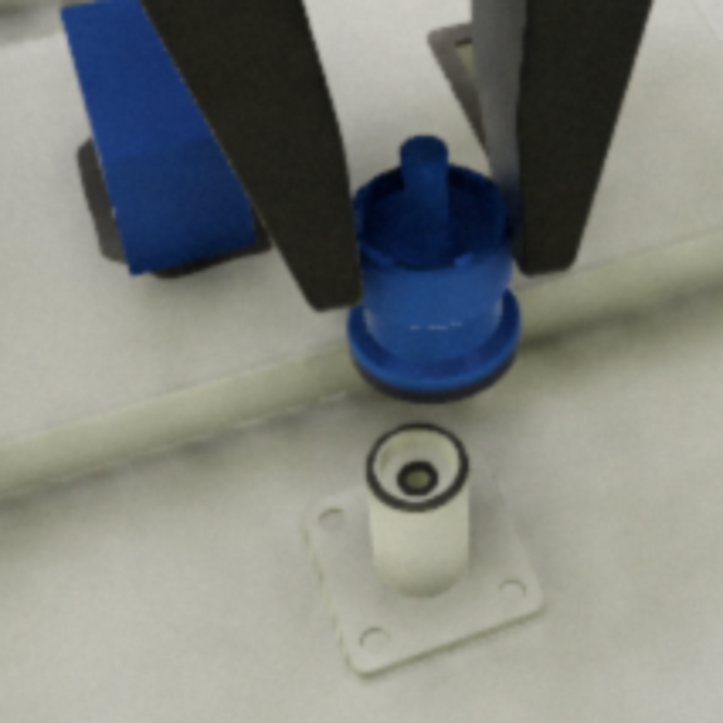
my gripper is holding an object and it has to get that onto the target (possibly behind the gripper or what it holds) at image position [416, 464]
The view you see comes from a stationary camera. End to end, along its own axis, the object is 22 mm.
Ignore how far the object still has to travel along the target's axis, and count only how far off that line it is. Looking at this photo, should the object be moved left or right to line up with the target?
It should be moved left.
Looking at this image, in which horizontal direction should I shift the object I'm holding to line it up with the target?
To the left.
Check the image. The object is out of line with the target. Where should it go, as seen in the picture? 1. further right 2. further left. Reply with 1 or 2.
2
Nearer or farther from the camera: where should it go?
nearer
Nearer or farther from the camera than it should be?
farther
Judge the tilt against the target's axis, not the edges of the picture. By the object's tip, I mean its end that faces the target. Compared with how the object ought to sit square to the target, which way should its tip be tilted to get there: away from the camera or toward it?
Away from the camera
